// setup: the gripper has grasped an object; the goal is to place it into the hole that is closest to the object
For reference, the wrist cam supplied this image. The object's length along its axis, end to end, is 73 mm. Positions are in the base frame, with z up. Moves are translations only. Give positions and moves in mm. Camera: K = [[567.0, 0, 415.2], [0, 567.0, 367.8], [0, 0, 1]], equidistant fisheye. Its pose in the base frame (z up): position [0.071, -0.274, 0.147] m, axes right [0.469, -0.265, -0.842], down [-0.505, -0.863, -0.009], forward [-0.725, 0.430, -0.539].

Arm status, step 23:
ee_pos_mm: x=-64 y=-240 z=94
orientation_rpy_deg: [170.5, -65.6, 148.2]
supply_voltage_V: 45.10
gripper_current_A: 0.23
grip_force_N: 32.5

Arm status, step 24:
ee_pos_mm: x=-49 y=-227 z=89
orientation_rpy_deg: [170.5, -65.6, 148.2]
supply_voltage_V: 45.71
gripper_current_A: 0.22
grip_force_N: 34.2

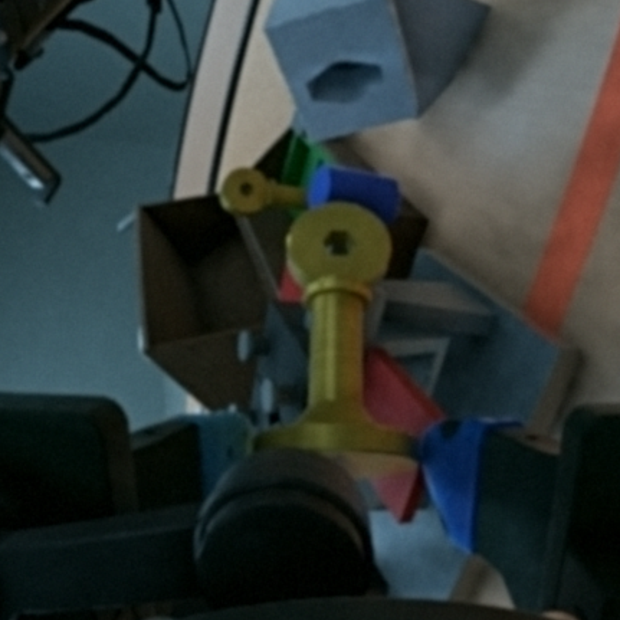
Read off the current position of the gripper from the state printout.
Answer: x=-49 y=-227 z=89

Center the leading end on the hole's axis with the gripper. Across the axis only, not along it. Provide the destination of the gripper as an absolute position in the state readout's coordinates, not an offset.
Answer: x=-49 y=-227 z=89

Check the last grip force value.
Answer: 34.2 N

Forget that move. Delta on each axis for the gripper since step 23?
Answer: x=15 y=13 z=-5
